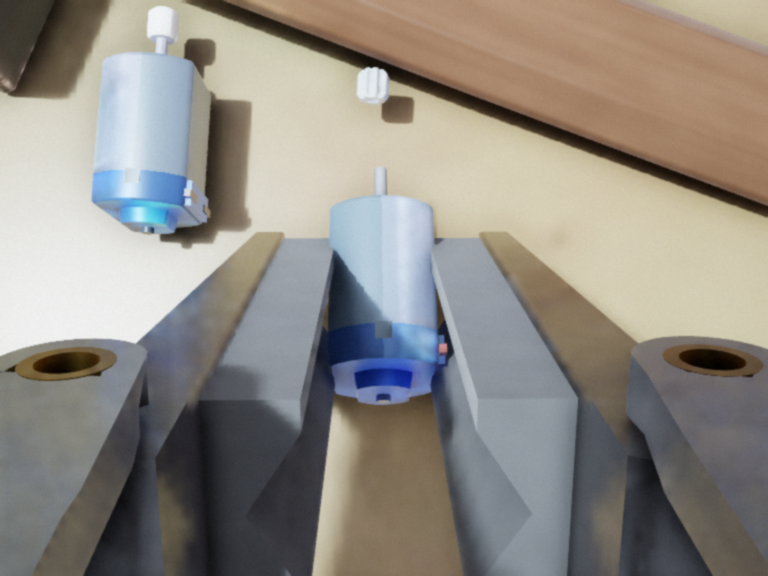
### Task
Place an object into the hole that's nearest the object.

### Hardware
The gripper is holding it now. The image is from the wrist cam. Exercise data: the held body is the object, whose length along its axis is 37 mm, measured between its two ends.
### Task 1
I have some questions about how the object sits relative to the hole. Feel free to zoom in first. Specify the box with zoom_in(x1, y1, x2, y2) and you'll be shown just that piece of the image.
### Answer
zoom_in(180, 0, 550, 370)
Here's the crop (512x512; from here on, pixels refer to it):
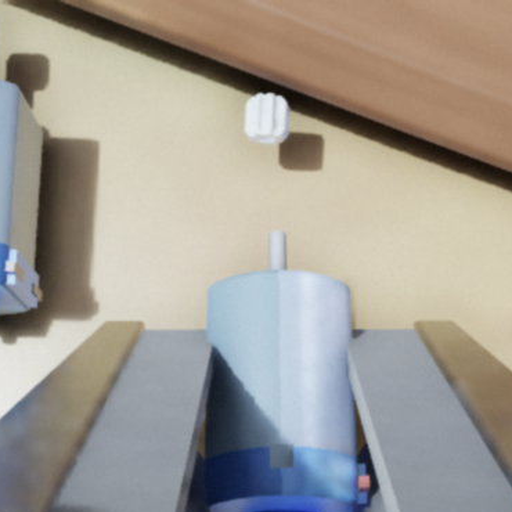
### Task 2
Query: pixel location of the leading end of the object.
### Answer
(277, 233)
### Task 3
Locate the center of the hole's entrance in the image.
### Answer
(266, 139)
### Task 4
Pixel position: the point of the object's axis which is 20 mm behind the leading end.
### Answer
(279, 399)
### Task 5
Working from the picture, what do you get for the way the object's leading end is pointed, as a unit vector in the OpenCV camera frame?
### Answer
[-0.01, -0.92, 0.40]
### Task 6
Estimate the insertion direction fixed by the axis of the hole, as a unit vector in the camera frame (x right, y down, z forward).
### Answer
[0.05, -0.99, 0.15]
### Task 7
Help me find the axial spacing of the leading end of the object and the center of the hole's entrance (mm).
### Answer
14.2
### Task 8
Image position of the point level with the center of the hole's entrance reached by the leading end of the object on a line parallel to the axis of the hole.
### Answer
(283, 111)
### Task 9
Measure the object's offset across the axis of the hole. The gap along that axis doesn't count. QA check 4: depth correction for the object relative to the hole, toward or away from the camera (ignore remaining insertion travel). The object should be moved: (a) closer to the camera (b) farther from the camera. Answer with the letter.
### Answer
b
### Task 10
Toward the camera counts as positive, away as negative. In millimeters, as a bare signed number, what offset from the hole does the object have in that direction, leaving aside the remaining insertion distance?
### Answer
8.7
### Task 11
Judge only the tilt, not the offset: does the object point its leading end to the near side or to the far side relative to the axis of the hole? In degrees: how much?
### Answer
15° to the far side
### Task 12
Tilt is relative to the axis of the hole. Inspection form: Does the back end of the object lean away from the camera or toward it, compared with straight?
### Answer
The back end leans 15° toward the camera.
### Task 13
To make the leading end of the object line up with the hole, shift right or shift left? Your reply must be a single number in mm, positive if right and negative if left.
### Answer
-1.9
